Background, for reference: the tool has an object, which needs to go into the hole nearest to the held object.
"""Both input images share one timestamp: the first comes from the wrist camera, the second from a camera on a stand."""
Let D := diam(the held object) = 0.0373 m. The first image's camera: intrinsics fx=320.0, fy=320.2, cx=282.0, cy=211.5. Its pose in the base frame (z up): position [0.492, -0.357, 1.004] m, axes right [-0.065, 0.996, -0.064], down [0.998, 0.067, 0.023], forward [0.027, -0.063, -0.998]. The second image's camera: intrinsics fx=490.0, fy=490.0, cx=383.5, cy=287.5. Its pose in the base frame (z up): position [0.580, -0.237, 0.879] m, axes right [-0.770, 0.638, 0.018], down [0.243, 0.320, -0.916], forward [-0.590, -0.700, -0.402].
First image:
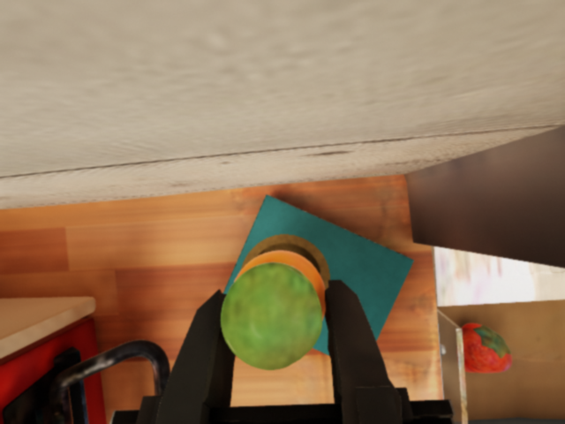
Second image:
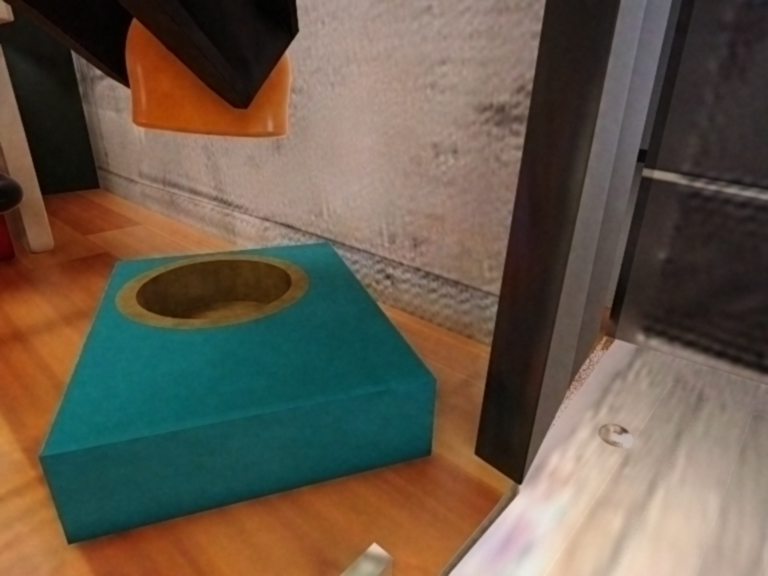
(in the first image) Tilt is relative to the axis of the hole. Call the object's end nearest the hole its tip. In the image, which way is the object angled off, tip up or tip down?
Tip down
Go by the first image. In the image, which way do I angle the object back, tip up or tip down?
Tip up
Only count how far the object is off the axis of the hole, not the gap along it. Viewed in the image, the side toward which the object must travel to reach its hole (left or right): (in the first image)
Left
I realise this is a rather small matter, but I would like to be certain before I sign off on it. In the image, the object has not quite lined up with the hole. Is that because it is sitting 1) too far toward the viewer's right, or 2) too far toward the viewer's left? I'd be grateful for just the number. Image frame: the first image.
1
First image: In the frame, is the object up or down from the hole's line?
It's up from the line in the frame.
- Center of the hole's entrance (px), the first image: [284, 279]
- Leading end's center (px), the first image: [281, 292]
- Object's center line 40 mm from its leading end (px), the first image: [272, 314]
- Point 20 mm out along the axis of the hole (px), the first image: [282, 288]
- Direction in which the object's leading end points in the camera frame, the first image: [0.07, 0.08, 0.99]
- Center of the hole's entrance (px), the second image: [217, 285]
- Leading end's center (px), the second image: [214, 130]
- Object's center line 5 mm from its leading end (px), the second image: [213, 109]
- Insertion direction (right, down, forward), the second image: [-0.02, 0.92, 0.40]
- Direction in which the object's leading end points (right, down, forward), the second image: [-0.09, 0.94, 0.34]
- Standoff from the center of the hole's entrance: 42 mm
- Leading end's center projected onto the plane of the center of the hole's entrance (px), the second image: [231, 282]
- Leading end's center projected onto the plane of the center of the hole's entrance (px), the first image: [286, 272]
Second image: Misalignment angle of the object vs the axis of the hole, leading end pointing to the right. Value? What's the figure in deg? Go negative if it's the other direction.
-5.1
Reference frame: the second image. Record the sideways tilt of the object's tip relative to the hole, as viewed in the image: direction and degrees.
Left, 5.1°
